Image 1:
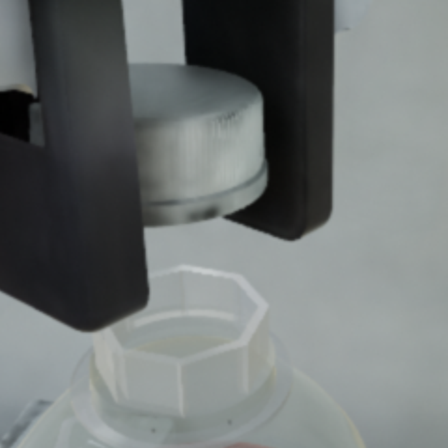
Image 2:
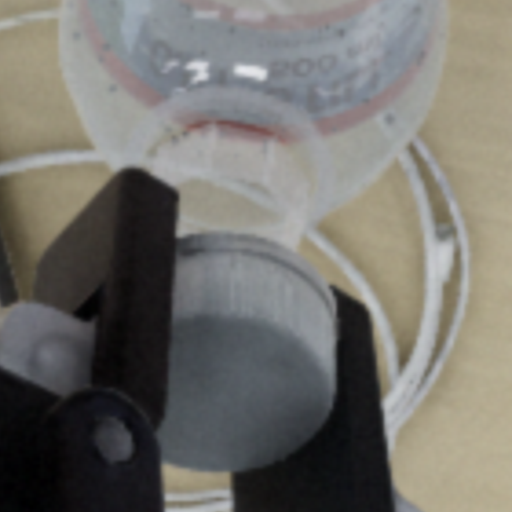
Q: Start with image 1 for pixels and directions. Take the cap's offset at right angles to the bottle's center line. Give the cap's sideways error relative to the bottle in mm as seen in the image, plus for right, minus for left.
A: -3 mm

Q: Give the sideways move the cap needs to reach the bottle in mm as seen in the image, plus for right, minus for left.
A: +3 mm

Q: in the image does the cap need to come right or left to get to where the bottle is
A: right

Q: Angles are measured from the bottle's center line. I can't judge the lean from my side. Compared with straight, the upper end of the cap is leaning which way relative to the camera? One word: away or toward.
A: away

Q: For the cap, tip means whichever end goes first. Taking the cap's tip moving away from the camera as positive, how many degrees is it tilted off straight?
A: -4.9°

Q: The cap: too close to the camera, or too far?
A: Too far
